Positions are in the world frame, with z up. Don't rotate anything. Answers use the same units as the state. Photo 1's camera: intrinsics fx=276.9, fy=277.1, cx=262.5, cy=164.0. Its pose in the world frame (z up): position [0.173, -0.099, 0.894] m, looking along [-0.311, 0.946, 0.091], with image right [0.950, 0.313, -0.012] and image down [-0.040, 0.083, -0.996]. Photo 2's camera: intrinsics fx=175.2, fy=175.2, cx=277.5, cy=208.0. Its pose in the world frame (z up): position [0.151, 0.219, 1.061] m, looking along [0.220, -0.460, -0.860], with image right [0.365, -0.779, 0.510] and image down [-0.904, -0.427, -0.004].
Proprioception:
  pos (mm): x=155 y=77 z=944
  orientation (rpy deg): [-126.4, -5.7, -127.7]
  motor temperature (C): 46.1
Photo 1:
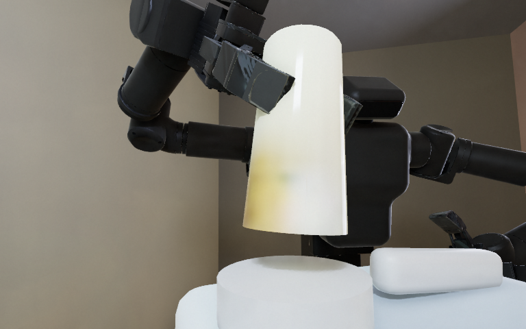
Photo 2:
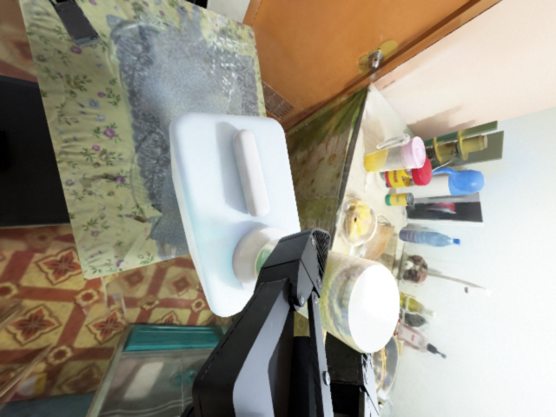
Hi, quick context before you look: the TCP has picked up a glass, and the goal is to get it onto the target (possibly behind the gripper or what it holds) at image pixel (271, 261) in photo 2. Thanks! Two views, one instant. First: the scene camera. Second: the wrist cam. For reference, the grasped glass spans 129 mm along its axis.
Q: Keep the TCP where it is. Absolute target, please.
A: x=155 y=77 z=944
